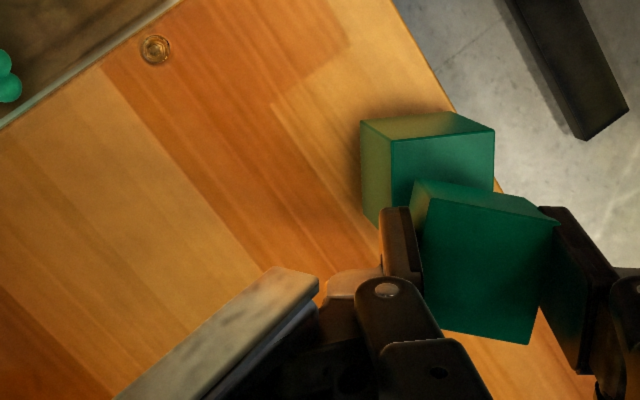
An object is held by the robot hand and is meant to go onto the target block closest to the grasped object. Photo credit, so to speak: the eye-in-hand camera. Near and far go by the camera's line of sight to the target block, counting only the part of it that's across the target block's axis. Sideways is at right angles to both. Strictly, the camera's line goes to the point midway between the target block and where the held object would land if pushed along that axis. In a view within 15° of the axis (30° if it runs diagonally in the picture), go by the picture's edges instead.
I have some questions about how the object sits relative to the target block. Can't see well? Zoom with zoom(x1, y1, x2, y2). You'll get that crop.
zoom(270, 80, 590, 400)
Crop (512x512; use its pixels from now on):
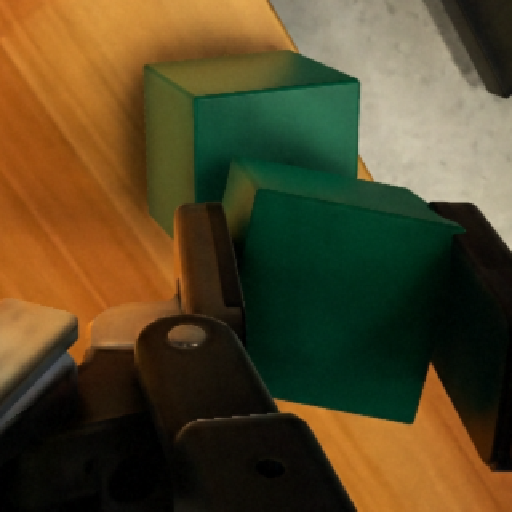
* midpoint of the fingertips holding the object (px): (318, 251)

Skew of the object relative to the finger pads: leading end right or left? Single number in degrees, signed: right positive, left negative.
-1
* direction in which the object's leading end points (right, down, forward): [0.02, -0.19, 0.98]
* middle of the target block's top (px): (278, 175)

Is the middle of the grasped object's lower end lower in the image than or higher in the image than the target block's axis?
lower

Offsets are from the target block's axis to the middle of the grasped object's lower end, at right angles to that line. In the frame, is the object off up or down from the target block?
down
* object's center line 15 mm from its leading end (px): (318, 282)
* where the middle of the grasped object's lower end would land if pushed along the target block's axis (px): (281, 241)

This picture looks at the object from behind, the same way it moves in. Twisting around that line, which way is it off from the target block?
Clockwise.

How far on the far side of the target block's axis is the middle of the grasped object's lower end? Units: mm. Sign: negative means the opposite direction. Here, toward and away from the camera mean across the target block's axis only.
8.3

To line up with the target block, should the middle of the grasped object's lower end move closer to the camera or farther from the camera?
closer
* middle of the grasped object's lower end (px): (300, 256)

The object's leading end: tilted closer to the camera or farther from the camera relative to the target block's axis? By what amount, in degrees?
16° farther

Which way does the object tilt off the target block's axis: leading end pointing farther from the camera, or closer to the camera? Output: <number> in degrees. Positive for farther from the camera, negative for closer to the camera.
16
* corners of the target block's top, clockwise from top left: (193, 96), (362, 78), (357, 247), (196, 270)
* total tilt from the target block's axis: 16°
